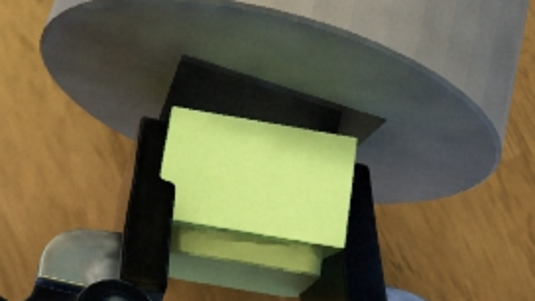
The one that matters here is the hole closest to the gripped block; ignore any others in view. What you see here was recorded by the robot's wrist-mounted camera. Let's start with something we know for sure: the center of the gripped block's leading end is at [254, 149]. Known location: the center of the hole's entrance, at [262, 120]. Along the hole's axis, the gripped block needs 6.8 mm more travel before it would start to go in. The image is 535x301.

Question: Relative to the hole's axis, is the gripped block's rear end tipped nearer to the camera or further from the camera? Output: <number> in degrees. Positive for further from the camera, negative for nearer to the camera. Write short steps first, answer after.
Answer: Leading end at [254, 149]
20 mm back along its center line: [238, 255]
If it were straight, that would be at [226, 252]
The difference has a component of 0.4 px further from the camera
At about 1.23 px/mm, that's 0.4 / 1.23 = 0.3 mm
Its rear end leans asin(0.3 / 20) = 1° that way, so its leading end points nearer to the camera
Answer: 1
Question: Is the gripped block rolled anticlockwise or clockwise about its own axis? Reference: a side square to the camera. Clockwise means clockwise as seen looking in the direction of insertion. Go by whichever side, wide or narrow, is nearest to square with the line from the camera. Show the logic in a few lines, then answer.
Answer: Across its leading end, its midline runs from [169, 134] to [339, 163]
Square to the camera, that would run from [169, 136] to [340, 161]
So it's rolled about 4° clockwise
Answer: Clockwise
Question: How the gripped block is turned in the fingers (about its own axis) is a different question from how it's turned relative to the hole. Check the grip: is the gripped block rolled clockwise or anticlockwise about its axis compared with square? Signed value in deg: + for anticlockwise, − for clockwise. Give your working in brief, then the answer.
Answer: Across its leading end, its midline runs from [169, 134] to [339, 163]
Square in the fingers, that would run from [170, 130] to [335, 166]
So it's rolled about 8° anticlockwise
Answer: 8
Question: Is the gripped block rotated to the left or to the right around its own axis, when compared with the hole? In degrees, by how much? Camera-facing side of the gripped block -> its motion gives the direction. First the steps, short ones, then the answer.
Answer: Across its leading end, its midline runs from [169, 134] to [339, 163]
Matched to the hole, that would run from [169, 132] to [337, 165]
So it's rolled about 5° to the left
Answer: Left, 5°
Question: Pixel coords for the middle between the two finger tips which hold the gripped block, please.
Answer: [241, 174]
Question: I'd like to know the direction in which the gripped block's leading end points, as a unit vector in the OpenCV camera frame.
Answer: [0.15, -0.95, 0.28]
